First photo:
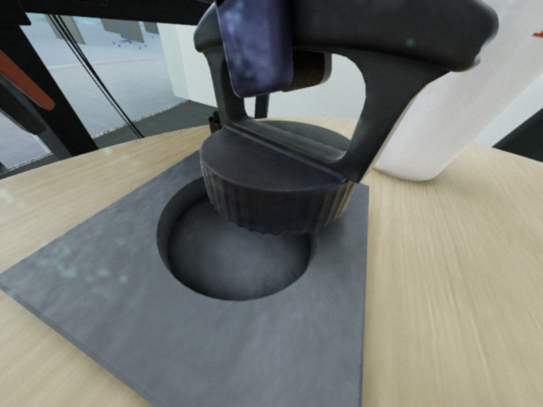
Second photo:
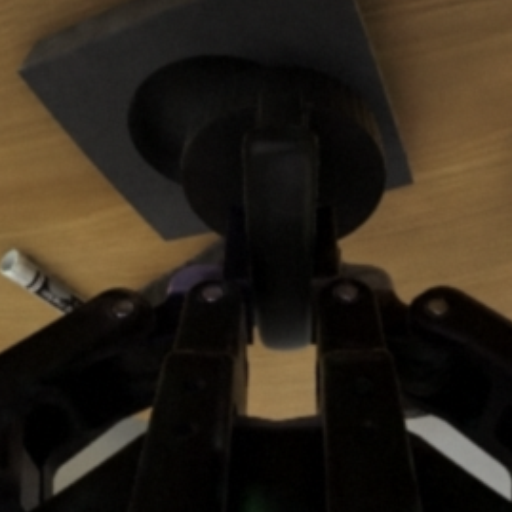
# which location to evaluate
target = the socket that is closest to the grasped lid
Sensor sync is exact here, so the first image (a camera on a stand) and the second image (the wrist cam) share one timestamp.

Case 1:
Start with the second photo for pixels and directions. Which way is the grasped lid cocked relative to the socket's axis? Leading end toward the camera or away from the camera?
away
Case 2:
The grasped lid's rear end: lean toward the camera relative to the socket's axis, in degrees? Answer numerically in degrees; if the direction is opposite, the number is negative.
8
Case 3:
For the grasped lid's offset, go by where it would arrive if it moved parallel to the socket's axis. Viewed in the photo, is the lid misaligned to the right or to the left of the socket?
Right
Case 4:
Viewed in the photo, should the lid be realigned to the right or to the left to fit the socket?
Left
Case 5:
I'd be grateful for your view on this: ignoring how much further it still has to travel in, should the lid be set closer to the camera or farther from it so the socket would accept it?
farther
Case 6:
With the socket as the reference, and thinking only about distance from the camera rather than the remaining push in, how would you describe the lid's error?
Closer to the camera than the target
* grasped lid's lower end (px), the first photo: (277, 183)
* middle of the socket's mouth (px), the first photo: (244, 215)
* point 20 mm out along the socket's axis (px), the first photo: (245, 183)
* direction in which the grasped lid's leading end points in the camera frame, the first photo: [-0.03, 0.74, 0.67]
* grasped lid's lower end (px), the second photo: (283, 147)
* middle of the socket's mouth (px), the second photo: (222, 134)
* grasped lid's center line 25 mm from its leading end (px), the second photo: (282, 195)
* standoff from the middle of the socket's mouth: 8 mm
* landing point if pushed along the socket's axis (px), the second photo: (282, 132)
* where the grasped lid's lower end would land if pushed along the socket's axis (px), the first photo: (275, 193)
